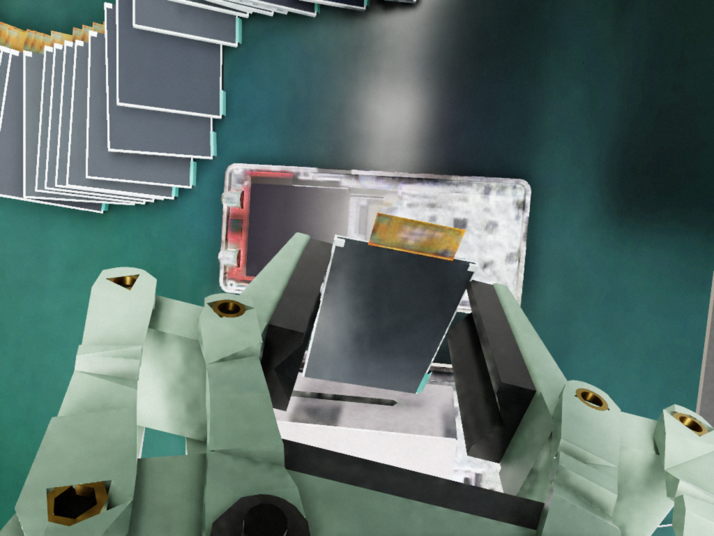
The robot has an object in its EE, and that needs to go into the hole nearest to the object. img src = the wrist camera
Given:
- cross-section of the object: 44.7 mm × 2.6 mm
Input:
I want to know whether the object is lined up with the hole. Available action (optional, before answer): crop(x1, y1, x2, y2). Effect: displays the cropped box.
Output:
crop(160, 120, 540, 500)
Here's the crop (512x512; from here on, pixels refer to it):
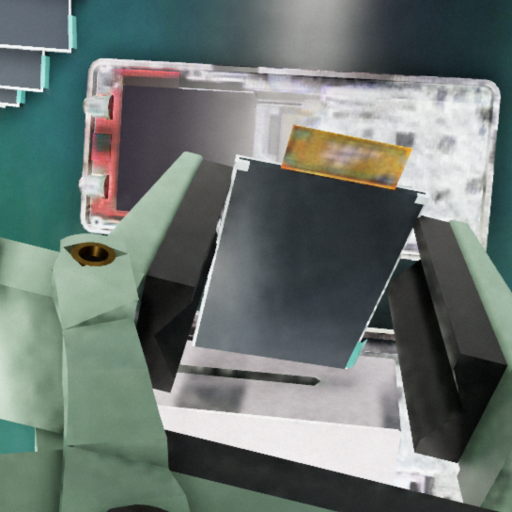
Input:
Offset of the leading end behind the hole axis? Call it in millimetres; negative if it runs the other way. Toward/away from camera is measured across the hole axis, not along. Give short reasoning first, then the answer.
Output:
Leading end at (274, 357), hole at (240, 374)
Gap along the axis ≈ 10.6 mm
Pushed straight in, it lands at (273, 386)
Its miss has a component of 11.6 px toward the viewer
Scale that way ≈ 2.61 px/mm
Offset = 11.6 / 2.61 = 4.4 mm
Answer: -4.4
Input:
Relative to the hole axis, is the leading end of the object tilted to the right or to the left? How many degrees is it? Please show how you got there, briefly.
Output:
Leading end at (274, 357)
50 mm back along its center line: (322, 215)
If it were straight, that would be at (278, 192)
The difference has a component of 43.2 px to the right
At about 4.41 px/mm, that's 43.2 / 4.41 = 9.8 mm
Its rear end leans asin(9.8 / 50) = 11° that way, so its leading end points to the left
Answer: 11° left
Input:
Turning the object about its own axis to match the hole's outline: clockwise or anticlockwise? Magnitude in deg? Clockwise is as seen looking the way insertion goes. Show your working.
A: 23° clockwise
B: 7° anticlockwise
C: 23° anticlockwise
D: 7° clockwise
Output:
Across its leading end, its midline runs from (191, 345) to (353, 368)
Matched to the hole, that would run from (193, 337) to (354, 377)
So it's rolled about 7° anticlockwise
Answer: D
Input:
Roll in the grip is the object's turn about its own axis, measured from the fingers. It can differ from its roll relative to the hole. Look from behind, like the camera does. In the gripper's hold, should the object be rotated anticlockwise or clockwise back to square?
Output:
It should be rotated clockwise by 7 degrees.
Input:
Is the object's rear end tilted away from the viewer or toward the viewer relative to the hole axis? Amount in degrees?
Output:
9° toward
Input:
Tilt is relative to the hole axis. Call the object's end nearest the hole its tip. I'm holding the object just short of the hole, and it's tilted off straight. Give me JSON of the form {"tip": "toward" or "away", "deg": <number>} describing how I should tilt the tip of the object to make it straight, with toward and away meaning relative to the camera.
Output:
{"tip": "toward", "deg": 9}
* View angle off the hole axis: 46°
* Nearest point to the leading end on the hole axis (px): (240, 345)
